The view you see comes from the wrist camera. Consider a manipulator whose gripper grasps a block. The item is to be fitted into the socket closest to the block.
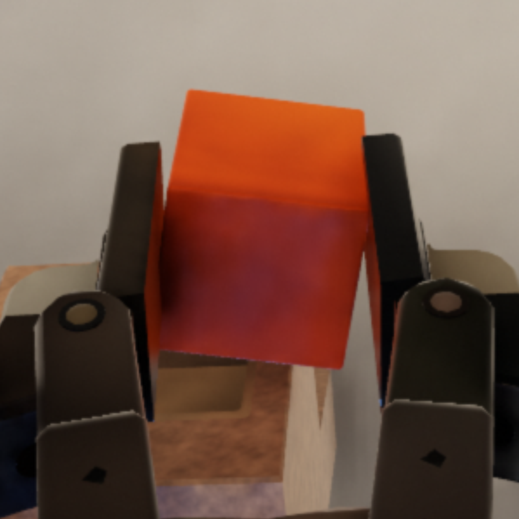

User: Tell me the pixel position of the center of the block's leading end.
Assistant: (250, 299)

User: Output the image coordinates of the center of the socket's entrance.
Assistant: (157, 347)

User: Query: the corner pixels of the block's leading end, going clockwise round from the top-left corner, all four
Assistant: (169, 233), (340, 254), (343, 373), (148, 351)

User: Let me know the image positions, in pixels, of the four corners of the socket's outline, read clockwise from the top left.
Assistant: (85, 292), (258, 285), (241, 411), (43, 418)

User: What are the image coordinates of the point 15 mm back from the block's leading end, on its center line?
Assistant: (262, 221)

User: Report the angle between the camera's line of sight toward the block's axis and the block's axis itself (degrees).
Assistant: 52

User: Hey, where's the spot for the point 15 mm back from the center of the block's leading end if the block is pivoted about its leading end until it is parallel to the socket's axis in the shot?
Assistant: (241, 219)

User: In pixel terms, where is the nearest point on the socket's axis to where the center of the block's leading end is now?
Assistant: (147, 277)

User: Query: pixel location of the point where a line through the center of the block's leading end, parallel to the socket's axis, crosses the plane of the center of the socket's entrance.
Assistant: (259, 371)

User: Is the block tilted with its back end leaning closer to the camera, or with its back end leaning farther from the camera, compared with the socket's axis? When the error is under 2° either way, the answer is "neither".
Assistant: closer

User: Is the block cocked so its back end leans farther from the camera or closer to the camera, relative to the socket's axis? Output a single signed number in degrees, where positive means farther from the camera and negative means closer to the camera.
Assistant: -3

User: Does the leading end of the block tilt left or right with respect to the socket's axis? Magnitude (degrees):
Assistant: 12° left

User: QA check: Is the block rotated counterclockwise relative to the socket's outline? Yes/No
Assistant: Yes

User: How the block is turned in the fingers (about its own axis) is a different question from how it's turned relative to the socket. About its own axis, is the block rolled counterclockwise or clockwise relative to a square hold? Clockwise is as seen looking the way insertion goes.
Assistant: clockwise

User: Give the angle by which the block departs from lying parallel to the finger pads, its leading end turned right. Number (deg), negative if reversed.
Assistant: -9

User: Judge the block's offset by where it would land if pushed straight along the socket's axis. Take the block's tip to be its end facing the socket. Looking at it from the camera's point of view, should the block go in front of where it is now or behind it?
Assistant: behind

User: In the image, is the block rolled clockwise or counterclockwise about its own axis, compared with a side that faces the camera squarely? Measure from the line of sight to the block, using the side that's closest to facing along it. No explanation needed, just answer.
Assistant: counterclockwise
